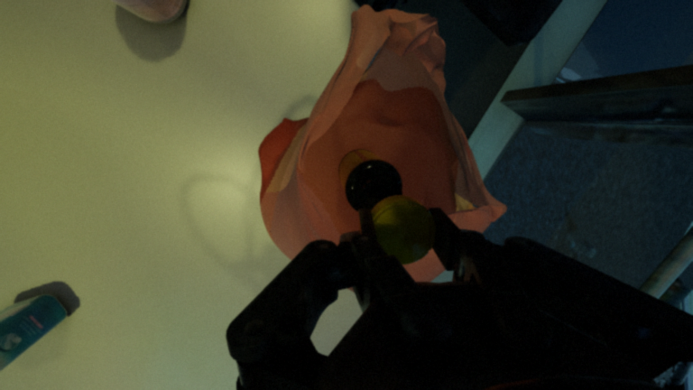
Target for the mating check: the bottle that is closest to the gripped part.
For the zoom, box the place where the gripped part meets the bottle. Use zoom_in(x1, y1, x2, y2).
zoom_in(330, 150, 460, 280)
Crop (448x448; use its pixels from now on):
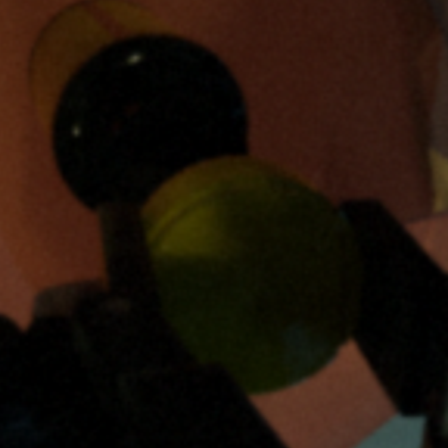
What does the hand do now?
Swing the gripped part's tail end 5° right and 2° toward the top of the picture, pivoting on its leading end. Move the gripped part 2.5 mm left and 6.8 mm toward the top of the picture. Then slide it straight on.
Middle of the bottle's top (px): (177, 166)
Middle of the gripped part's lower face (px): (233, 256)
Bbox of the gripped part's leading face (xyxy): [127, 156, 339, 349]
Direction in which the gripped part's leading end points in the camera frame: [-0.02, -0.33, 0.95]
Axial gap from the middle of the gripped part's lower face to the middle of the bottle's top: 34.8 mm
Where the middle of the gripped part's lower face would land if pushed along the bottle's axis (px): (187, 195)
